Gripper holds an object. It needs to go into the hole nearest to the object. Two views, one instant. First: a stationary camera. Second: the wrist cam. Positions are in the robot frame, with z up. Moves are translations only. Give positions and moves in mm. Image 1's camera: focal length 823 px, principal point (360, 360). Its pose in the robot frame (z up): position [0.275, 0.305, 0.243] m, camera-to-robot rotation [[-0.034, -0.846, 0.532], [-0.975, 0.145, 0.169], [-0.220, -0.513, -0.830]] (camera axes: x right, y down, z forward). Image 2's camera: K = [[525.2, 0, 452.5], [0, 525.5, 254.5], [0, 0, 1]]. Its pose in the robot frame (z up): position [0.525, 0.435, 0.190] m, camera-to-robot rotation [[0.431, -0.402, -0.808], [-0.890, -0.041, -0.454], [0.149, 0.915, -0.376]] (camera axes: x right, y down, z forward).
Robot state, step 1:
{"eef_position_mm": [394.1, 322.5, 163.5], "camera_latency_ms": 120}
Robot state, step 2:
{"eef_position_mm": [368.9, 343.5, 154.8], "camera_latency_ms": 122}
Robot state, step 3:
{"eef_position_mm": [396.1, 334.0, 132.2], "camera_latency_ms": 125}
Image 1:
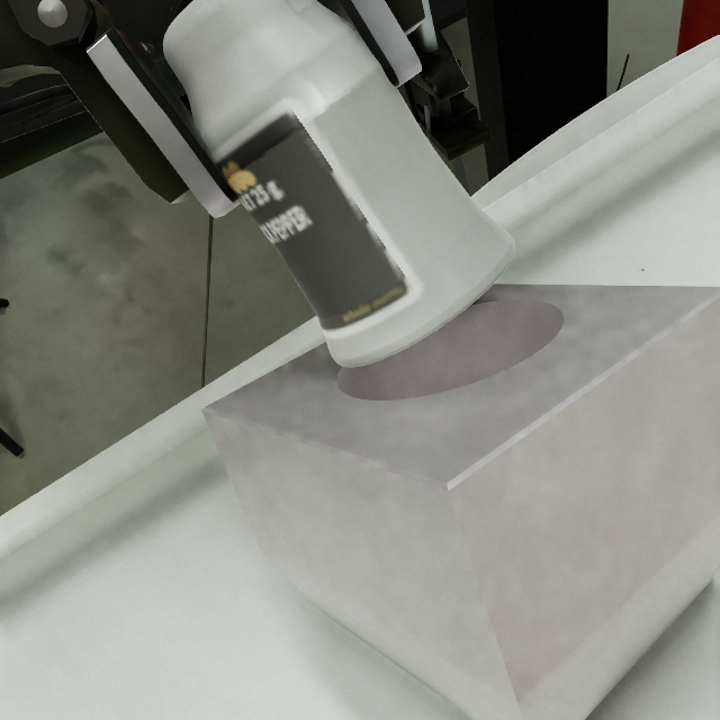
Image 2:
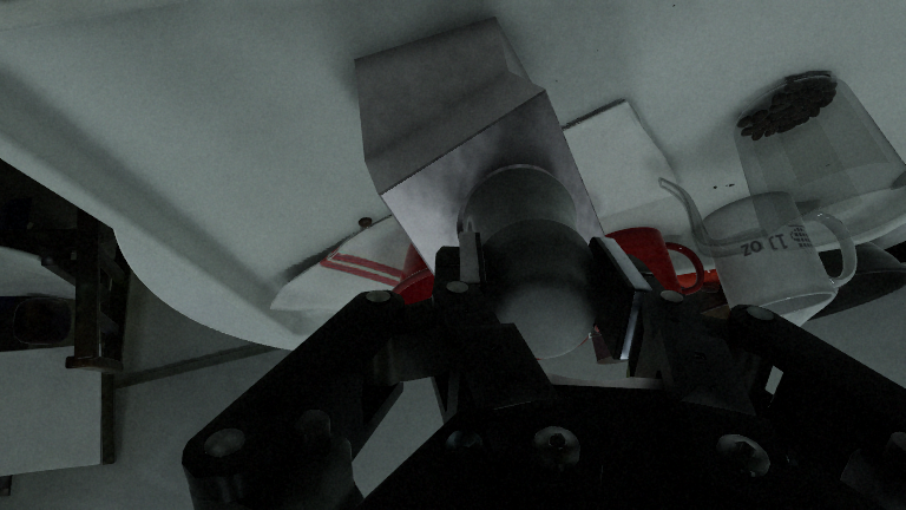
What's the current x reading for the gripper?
396.1 mm

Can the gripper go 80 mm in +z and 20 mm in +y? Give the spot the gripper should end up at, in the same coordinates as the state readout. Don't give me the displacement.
[396.1, 354.0, 212.2]
